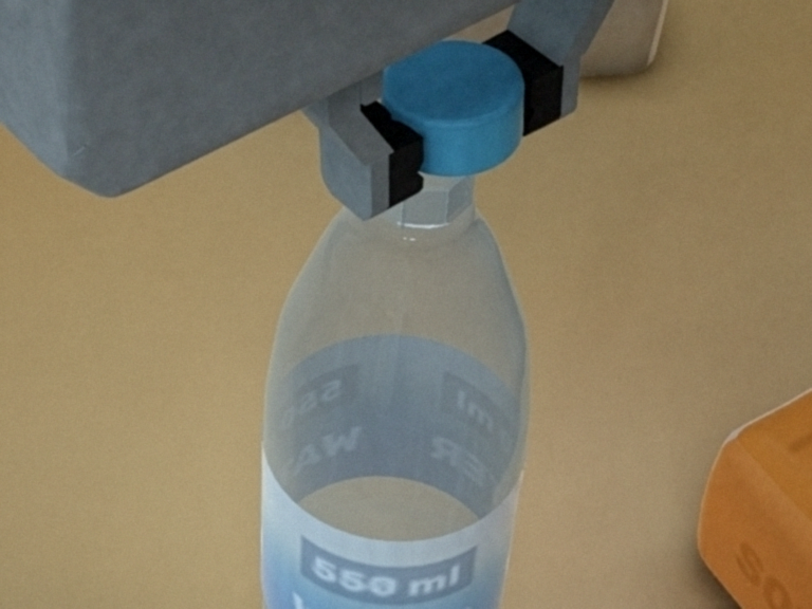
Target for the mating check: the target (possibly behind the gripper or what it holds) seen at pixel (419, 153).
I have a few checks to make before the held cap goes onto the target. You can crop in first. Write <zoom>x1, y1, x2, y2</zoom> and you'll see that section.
<zoom>280, 0, 620, 340</zoom>
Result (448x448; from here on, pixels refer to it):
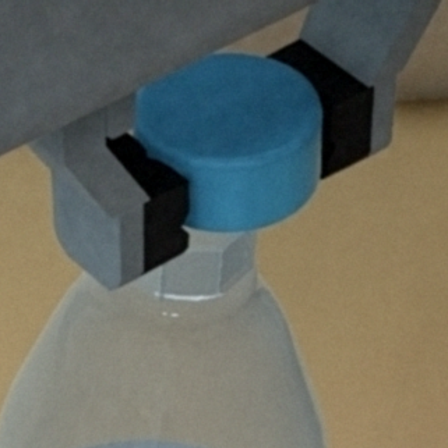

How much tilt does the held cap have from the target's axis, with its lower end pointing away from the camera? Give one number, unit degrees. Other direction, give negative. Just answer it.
-4

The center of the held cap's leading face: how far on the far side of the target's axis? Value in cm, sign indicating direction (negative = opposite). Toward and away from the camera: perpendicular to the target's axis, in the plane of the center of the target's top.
0.35

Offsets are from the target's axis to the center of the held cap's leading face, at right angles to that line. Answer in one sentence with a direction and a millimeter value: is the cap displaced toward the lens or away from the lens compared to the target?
It is displaced 3.5 mm away from the lens.

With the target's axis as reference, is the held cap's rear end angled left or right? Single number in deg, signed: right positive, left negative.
-5

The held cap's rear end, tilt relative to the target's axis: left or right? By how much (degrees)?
5° left

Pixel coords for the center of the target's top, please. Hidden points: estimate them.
[183, 202]

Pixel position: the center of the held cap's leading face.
[227, 177]

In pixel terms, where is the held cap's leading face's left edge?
[134, 175]

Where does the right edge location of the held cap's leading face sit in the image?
[320, 179]

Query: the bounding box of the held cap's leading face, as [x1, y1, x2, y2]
[134, 121, 320, 236]

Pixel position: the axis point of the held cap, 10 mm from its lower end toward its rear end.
[226, 129]

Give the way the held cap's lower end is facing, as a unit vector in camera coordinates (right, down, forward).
[0.02, 0.73, 0.68]

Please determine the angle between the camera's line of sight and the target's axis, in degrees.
47

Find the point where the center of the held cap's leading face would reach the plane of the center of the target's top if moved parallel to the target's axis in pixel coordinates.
[225, 191]
